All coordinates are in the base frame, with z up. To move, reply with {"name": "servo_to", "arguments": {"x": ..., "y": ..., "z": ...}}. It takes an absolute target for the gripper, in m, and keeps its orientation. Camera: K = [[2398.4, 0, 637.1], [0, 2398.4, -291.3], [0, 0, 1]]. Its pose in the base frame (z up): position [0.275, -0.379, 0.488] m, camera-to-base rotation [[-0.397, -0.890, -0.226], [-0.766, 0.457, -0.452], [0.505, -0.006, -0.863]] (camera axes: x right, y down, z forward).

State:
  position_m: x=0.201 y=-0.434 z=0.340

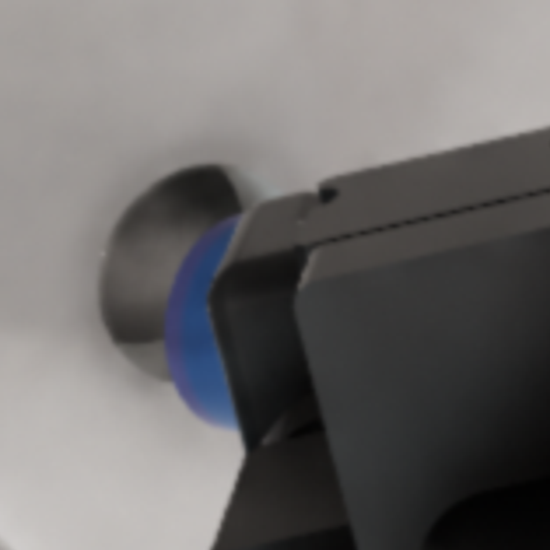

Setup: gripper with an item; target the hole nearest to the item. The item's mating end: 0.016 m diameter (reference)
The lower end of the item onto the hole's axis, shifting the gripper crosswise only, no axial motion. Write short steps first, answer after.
Now at x=0.201 y=-0.434 z=0.340
Move by x=0.003 y=0.000 z=0.000
x: 0.201 + 0.003 = 0.204
y: -0.434 + 0.000 = -0.434
z: 0.340 + 0.000 = 0.340
Answer: {"name": "servo_to", "arguments": {"x": 0.204, "y": -0.434, "z": 0.340}}

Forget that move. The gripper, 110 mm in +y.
{"name": "servo_to", "arguments": {"x": 0.201, "y": -0.324, "z": 0.340}}
